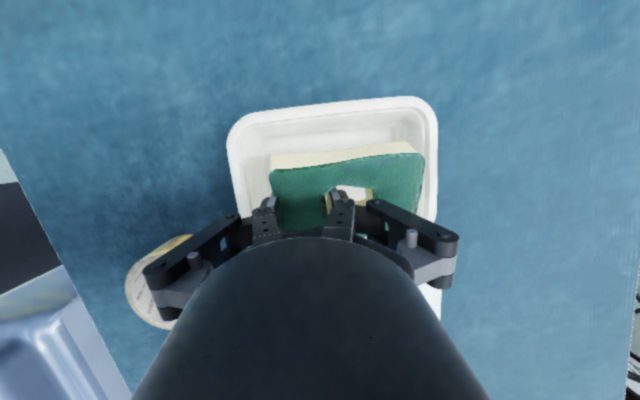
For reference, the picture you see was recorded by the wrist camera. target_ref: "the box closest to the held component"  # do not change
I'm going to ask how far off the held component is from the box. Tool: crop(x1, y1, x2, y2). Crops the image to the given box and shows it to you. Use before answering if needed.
crop(130, 10, 470, 350)
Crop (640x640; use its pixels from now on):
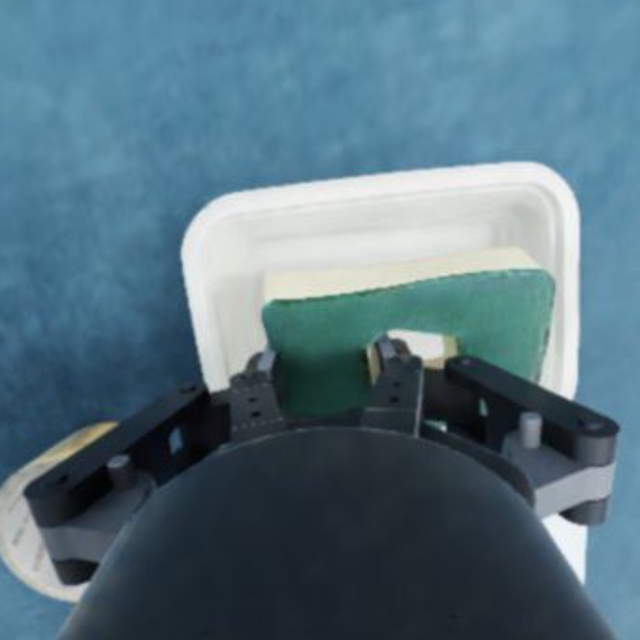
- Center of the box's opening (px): (388, 317)
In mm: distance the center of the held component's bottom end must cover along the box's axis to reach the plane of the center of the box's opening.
Can't tell exactly when looking along the axis: roughly 7 to 29 mm. A look from the side would help.
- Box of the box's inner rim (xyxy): [192, 177, 565, 442]
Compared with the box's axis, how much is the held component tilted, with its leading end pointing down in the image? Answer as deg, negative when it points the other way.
-19
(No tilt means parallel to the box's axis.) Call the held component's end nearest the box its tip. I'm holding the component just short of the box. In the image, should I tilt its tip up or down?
Down
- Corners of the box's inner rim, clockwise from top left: (192, 213), (565, 177), (562, 410), (231, 442)
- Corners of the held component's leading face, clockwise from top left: (256, 271), (526, 243), (507, 385), (285, 410)
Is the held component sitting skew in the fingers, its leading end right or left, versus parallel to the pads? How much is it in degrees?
Can't tell exactly from this view: somewhere between 9° left and 67° right. A closer look or another angle would help.
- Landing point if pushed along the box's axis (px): (392, 330)
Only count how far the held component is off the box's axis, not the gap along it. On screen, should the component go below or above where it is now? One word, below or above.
above
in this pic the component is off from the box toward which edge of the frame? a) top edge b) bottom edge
b
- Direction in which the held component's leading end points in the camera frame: [-0.08, -0.54, 0.84]
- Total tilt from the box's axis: 20°
